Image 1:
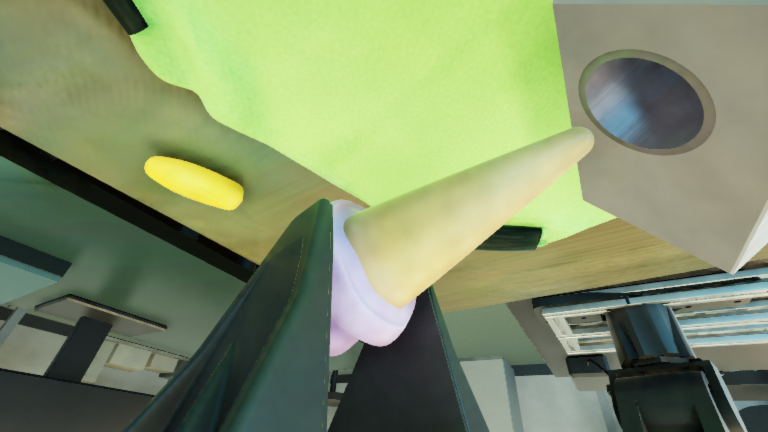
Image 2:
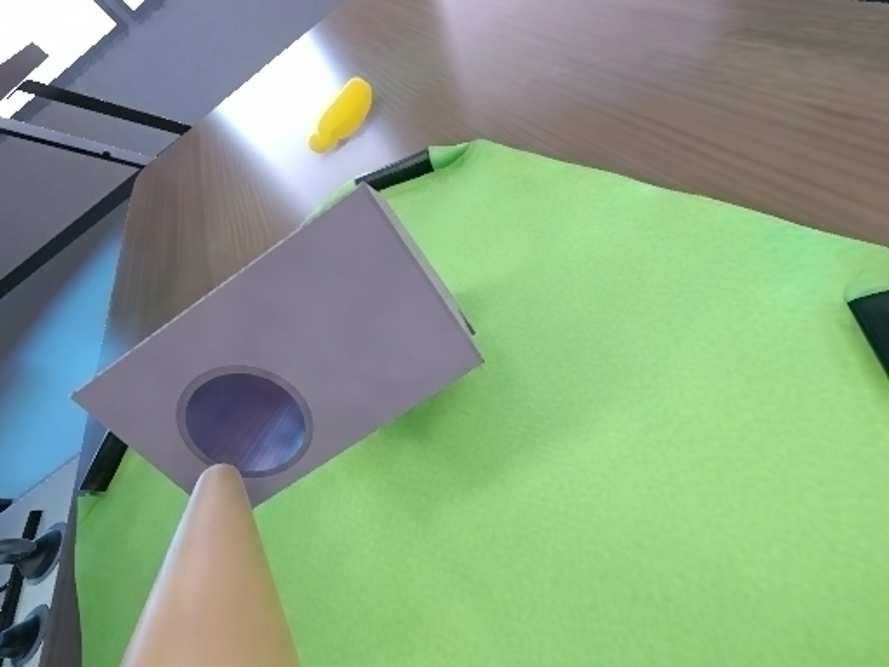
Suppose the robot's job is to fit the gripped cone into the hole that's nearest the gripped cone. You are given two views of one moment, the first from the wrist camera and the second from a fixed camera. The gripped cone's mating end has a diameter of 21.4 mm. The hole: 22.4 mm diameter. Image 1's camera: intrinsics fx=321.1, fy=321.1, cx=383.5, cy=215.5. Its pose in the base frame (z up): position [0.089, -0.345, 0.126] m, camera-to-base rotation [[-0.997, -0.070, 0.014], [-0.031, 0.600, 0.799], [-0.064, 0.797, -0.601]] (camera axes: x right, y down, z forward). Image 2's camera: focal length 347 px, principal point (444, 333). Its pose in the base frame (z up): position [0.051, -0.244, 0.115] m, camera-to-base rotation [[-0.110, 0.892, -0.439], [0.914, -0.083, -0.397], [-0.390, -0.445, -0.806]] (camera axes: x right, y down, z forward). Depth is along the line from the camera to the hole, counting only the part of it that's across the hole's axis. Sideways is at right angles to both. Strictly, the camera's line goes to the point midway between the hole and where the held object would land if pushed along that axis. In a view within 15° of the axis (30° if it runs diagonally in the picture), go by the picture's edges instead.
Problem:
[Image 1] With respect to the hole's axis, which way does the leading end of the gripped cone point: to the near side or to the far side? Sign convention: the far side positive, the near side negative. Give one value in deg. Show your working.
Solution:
If it were straight, the gripped cone would be seen about 58° from end-on
It's seen about 80° from end-on
Its back end leans 80 - 58 = 22° to the far side, so its leading end points to the near side
Answer: -22
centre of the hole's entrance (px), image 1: (636, 106)
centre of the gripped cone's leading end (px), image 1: (591, 133)
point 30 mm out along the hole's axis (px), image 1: (526, 208)
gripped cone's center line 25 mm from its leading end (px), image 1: (481, 198)
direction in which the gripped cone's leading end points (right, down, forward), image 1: [0.77, -0.50, -0.40]
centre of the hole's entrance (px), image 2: (246, 424)
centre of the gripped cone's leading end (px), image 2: (220, 468)
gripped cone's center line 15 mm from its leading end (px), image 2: (214, 553)
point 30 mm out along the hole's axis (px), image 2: (131, 569)
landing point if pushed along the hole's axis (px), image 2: (246, 434)
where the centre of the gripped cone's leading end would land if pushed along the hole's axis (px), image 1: (628, 99)

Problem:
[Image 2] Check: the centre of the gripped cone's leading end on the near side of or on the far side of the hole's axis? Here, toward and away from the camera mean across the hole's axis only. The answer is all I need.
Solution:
far side

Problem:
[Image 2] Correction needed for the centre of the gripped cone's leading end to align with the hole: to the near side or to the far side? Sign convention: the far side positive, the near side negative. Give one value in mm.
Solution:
-1.9
